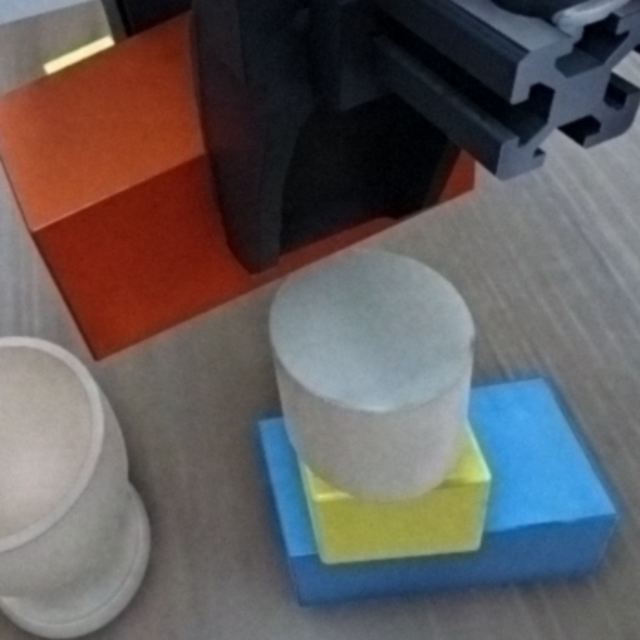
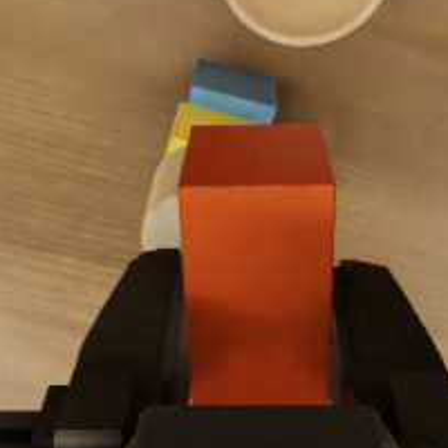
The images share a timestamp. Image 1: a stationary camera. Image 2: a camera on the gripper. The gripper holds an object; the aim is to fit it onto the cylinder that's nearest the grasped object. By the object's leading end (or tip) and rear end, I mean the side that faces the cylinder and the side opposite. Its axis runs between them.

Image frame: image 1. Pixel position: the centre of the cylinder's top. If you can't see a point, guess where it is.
[366, 322]
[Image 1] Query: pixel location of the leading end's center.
[240, 210]
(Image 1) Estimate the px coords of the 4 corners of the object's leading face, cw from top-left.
[40, 230], [358, 84], [478, 188], [95, 365]
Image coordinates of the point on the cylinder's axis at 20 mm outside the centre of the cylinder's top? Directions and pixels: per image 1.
[363, 239]
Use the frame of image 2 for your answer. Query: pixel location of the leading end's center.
[258, 241]
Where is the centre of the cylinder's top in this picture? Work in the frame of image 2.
[195, 241]
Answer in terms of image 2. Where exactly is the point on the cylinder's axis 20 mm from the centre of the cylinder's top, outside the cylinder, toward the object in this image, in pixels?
[189, 287]
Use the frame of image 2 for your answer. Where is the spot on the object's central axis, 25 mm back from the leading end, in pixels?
[259, 307]
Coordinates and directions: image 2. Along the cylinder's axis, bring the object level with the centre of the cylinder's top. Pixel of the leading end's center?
[257, 206]
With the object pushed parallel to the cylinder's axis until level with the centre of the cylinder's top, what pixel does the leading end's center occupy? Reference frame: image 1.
[252, 275]
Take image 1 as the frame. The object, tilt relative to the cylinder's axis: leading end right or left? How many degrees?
Right, 1°
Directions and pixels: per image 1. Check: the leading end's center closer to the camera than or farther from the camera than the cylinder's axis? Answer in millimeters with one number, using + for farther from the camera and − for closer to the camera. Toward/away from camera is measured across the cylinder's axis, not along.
10.6
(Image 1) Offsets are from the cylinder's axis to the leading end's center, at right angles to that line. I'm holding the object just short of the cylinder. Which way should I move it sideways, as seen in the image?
Right.
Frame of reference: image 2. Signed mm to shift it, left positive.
15.7 mm
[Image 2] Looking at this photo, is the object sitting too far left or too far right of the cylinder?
It's sitting too far right.
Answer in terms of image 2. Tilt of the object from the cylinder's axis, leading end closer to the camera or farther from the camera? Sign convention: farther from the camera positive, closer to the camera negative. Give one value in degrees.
1
